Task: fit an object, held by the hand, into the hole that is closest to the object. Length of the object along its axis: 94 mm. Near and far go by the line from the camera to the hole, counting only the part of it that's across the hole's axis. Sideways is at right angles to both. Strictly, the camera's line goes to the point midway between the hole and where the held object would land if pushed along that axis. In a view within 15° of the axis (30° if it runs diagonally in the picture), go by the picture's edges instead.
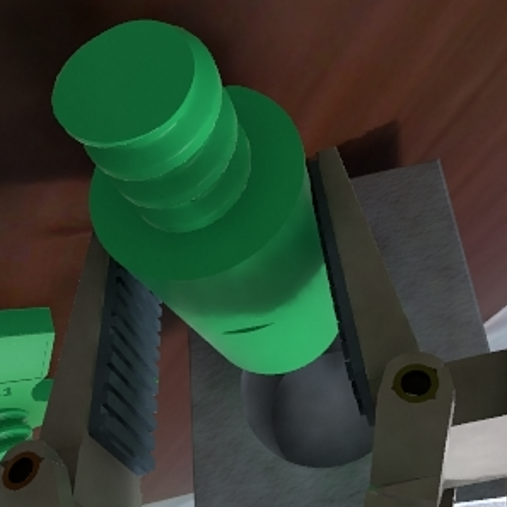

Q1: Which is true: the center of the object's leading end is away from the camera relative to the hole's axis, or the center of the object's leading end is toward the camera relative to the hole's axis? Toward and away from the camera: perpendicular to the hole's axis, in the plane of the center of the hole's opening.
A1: Away

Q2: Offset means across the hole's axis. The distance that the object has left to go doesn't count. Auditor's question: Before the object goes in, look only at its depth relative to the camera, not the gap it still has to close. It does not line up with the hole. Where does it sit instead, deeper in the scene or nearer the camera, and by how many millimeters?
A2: Deeper in the scene, 27.2 mm

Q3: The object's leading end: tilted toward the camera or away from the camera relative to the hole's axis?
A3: Away

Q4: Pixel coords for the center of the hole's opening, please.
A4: x=321, y=381

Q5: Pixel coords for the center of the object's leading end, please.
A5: x=274, y=304

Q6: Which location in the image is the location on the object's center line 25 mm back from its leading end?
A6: x=252, y=269

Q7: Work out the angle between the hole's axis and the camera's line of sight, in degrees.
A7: 19°

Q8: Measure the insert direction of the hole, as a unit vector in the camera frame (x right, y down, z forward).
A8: [0.22, 0.37, 0.90]

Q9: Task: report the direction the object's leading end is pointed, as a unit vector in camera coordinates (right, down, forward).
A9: [0.21, 0.32, 0.92]

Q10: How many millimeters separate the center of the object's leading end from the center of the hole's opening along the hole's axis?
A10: 1.8 mm

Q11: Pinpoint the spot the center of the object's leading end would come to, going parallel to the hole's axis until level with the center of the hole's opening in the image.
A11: x=275, y=307
